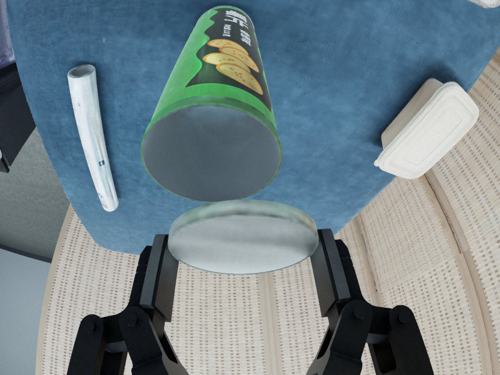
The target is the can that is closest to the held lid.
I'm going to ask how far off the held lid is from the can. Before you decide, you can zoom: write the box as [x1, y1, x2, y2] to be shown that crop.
[80, 60, 380, 360]
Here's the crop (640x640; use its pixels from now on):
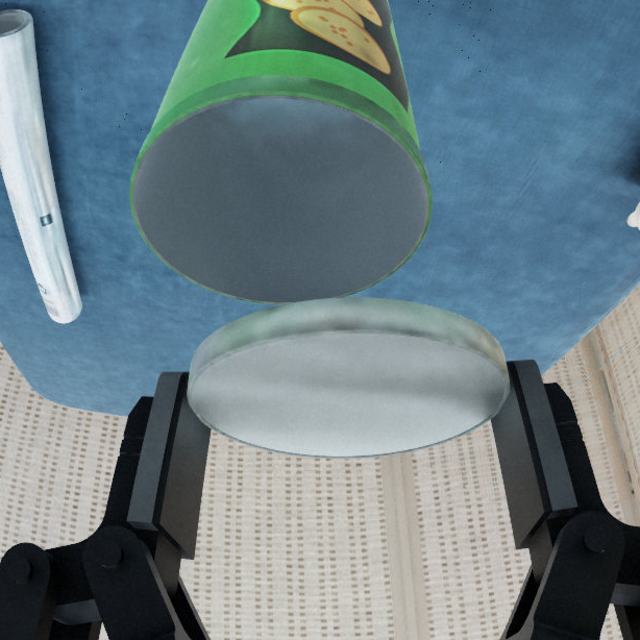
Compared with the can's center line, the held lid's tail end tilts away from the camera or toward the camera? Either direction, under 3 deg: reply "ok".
ok
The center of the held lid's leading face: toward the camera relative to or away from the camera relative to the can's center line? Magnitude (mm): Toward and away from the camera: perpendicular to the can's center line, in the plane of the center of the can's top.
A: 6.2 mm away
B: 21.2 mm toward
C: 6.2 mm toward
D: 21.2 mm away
D
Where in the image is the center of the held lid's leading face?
(348, 385)
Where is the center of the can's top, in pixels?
(279, 221)
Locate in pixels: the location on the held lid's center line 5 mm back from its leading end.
(349, 405)
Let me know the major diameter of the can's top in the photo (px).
305 px
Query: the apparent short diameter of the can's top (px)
213 px
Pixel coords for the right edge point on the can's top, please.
(431, 223)
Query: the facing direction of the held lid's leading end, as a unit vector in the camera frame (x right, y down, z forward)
[-0.04, -0.80, 0.60]
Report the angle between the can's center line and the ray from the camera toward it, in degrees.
47.5 deg
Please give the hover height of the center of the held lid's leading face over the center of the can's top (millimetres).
29.4 mm
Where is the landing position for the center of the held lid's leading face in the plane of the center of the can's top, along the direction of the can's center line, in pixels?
(344, 278)
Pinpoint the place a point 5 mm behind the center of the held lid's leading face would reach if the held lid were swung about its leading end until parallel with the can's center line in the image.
(349, 405)
